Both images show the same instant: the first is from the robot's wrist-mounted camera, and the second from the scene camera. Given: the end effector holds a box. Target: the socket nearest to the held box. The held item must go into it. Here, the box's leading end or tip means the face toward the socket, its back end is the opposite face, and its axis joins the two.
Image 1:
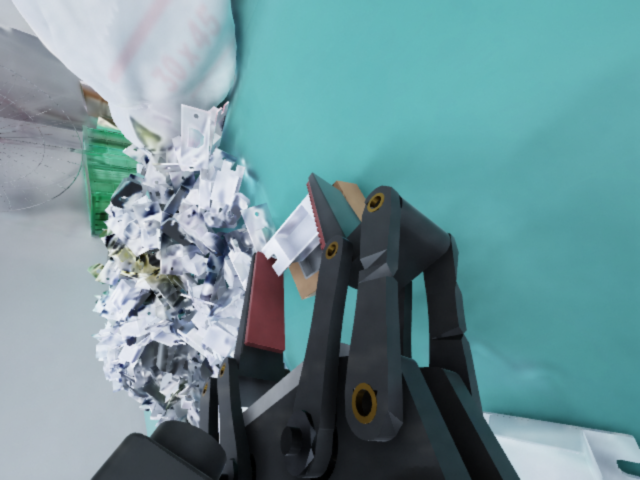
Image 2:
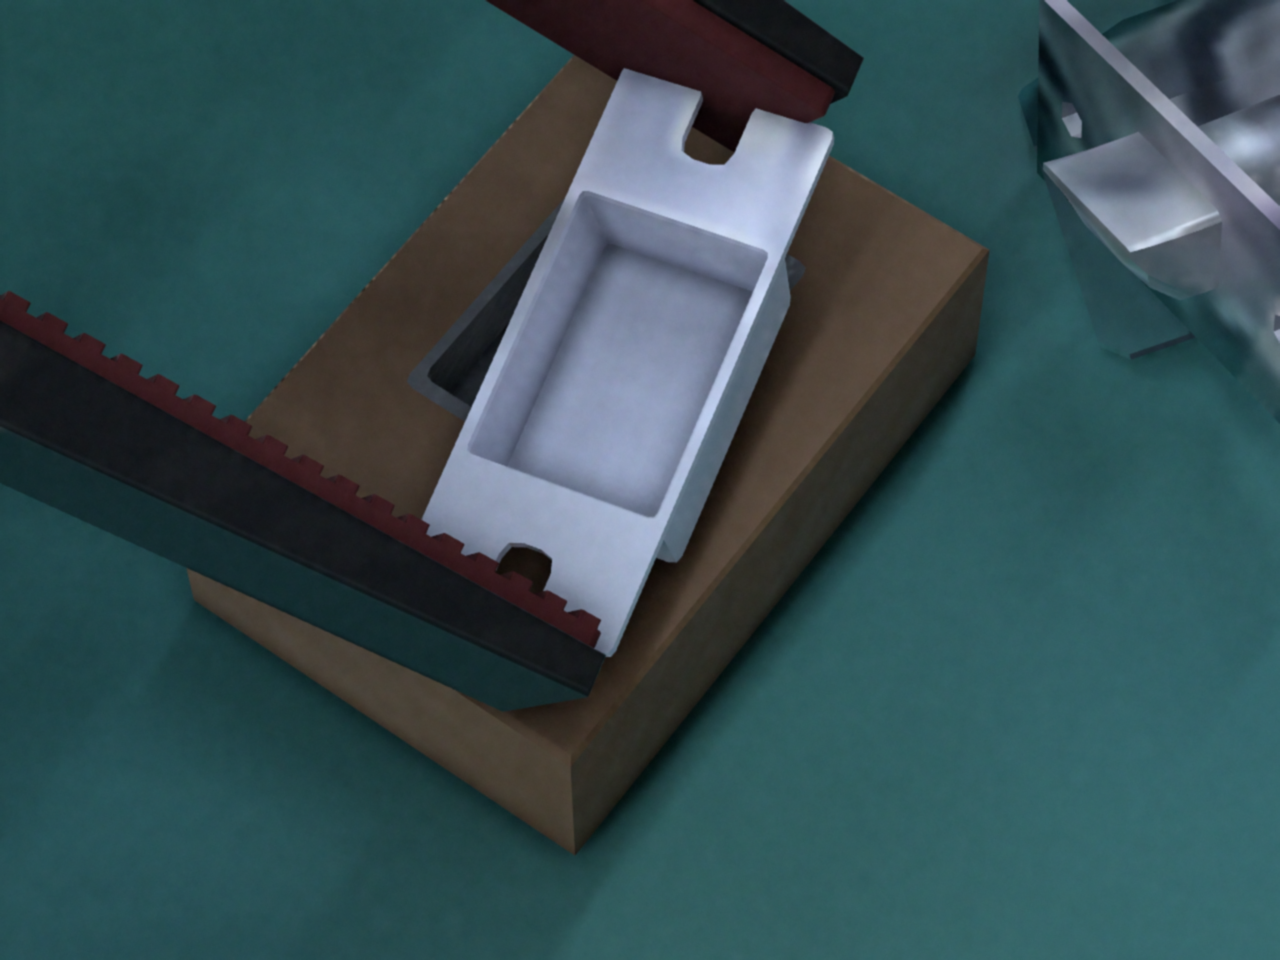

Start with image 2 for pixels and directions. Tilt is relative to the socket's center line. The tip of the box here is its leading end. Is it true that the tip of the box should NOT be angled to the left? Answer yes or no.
no
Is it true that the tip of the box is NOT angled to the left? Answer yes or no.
yes
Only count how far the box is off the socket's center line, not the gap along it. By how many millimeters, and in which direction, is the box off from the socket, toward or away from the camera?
13.0 mm toward the camera
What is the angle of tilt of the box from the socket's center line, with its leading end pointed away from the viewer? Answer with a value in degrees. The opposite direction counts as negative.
11
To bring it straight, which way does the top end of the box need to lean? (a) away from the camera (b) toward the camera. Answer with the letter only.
a
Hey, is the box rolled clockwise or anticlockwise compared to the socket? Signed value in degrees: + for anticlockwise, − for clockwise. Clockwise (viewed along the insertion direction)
12
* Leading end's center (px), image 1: (308, 234)
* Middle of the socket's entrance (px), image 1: (313, 252)
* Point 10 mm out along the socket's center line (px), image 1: (303, 253)
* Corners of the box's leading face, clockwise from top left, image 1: (313, 206), (332, 230), (302, 261), (286, 238)
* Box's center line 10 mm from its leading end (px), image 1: (299, 233)
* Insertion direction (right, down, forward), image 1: [0.69, -0.07, 0.72]
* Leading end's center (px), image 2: (640, 397)
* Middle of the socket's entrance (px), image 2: (607, 324)
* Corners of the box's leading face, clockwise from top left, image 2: (603, 232), (795, 297), (679, 568), (486, 498)
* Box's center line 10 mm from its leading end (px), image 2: (625, 366)
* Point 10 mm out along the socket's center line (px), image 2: (606, 275)
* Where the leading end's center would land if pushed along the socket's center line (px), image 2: (641, 424)
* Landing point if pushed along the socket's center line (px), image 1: (313, 234)
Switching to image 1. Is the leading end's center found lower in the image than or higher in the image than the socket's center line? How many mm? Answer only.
Higher, 13.1 mm
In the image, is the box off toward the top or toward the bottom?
Top
